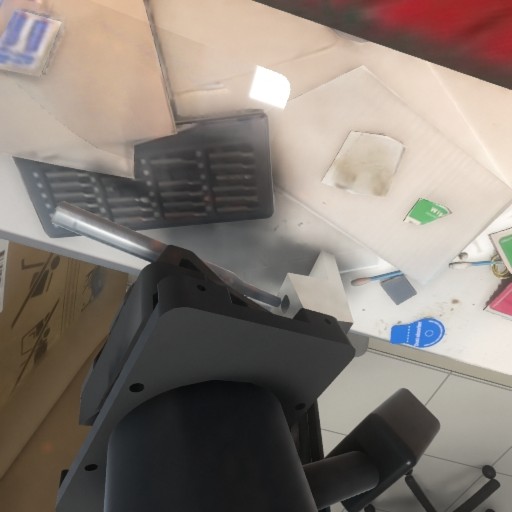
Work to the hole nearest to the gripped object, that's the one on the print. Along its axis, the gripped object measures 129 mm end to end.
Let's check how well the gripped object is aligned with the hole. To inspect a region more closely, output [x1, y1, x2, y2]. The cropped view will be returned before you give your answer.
[220, 260, 320, 360]
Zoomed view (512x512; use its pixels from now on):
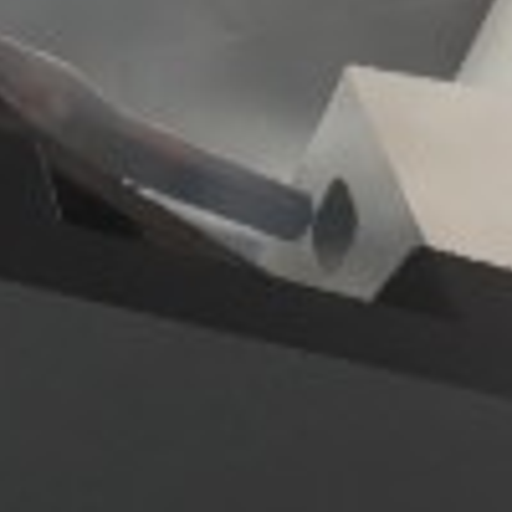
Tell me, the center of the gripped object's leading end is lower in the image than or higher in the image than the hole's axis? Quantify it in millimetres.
0 mm
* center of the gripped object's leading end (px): (305, 221)
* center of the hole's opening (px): (334, 226)
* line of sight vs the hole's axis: 63.9 deg
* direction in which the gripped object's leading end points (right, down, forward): [0.87, 0.39, 0.31]
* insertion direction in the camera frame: [0.92, 0.17, 0.35]
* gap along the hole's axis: 3 mm
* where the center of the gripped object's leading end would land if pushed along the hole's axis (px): (328, 224)
